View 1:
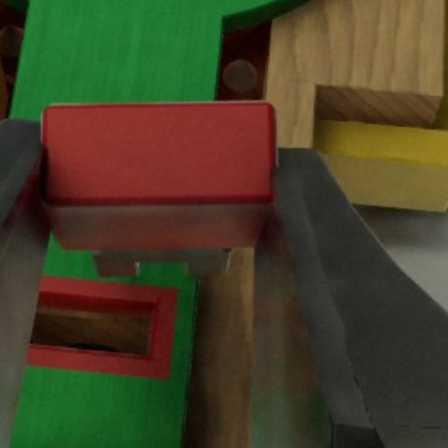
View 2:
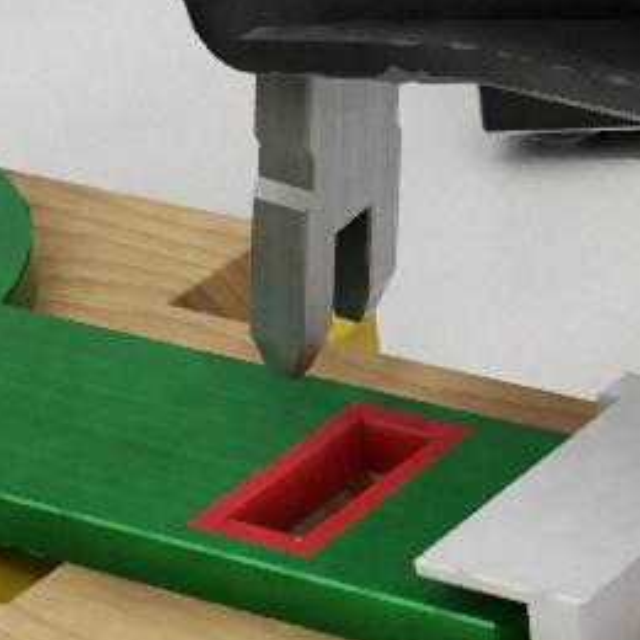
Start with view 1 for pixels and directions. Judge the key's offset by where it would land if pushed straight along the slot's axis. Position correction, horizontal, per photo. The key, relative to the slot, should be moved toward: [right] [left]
Left
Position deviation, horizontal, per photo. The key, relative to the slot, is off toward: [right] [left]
Right
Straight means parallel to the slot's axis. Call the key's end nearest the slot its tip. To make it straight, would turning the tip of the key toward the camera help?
Yes
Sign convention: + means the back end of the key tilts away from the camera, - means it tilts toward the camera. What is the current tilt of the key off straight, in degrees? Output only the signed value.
-9
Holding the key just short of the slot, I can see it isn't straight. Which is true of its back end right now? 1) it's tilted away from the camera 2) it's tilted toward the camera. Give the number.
2
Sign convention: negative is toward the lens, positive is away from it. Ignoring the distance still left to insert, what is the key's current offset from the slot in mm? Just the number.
5
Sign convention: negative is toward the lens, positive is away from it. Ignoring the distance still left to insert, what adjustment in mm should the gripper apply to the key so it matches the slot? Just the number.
-5
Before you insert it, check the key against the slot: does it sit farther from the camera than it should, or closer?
Farther
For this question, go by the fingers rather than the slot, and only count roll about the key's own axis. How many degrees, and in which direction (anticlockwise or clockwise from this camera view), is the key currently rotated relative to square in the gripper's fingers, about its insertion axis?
7°, anticlockwise
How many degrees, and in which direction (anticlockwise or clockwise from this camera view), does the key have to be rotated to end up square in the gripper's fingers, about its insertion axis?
7°, clockwise
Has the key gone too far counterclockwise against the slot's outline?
Yes
